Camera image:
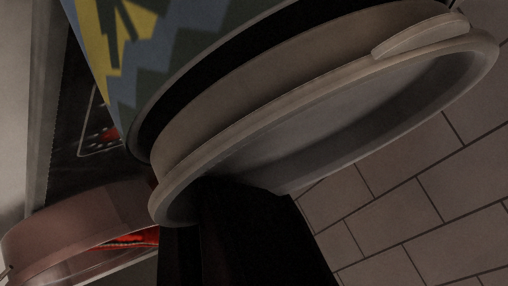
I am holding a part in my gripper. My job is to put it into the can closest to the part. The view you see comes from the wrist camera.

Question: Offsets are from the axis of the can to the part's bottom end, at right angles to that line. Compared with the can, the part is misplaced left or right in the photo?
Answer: Left
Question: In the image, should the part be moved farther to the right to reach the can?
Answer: Yes
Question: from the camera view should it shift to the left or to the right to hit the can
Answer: to the right
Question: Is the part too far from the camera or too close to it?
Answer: Too far from the camera, by 3.4 mm.
